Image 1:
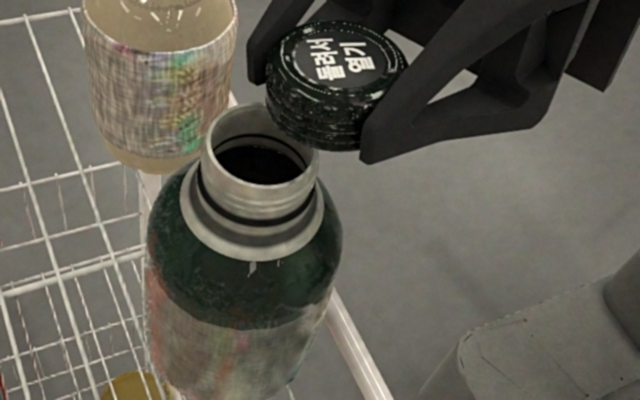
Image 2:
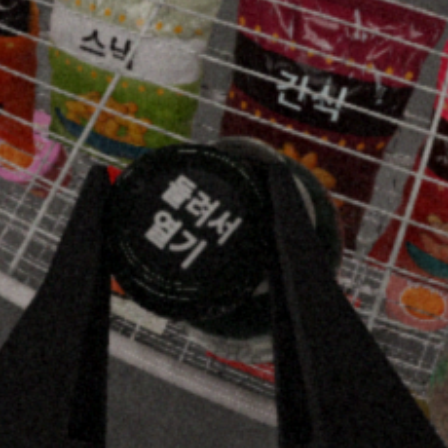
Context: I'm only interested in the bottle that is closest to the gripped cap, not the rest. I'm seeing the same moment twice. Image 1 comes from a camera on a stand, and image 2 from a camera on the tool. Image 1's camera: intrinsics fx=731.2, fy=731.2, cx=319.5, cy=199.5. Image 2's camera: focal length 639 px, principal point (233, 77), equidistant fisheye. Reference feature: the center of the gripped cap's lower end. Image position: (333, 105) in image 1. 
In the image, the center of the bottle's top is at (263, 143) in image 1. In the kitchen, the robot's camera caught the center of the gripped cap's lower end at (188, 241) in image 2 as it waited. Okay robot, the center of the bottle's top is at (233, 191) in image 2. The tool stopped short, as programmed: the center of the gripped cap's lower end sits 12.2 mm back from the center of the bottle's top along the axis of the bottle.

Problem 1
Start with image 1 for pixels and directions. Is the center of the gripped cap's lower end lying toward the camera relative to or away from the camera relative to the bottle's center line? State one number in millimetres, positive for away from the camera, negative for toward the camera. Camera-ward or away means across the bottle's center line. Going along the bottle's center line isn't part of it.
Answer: 9
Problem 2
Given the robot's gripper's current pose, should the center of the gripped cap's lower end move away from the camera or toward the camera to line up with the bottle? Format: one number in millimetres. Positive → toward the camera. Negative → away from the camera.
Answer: 9
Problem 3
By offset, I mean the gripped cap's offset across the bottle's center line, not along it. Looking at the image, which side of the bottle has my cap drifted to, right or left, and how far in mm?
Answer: Right, 16 mm
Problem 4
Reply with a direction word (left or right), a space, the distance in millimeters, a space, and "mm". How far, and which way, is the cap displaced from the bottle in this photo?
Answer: right 16 mm
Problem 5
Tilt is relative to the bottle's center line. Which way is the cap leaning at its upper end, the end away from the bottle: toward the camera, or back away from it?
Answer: Back away from it
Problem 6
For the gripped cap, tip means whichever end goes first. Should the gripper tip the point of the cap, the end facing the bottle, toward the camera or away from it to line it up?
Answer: Away from it
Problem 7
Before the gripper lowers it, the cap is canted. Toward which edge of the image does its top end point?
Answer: Left
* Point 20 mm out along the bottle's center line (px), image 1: (272, 93)
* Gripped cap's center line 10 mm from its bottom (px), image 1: (337, 76)
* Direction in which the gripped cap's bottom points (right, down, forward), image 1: [-0.09, 0.66, 0.74]
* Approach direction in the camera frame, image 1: [-0.19, 0.58, 0.79]
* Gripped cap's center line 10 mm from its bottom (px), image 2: (188, 229)
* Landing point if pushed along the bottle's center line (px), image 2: (195, 254)
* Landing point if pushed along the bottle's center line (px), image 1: (325, 134)
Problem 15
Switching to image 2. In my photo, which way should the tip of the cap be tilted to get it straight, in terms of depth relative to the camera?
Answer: Toward the camera
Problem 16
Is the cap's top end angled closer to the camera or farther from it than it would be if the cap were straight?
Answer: It's angled closer to the camera.
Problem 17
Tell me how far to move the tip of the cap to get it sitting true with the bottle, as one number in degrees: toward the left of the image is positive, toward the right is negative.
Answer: -7°
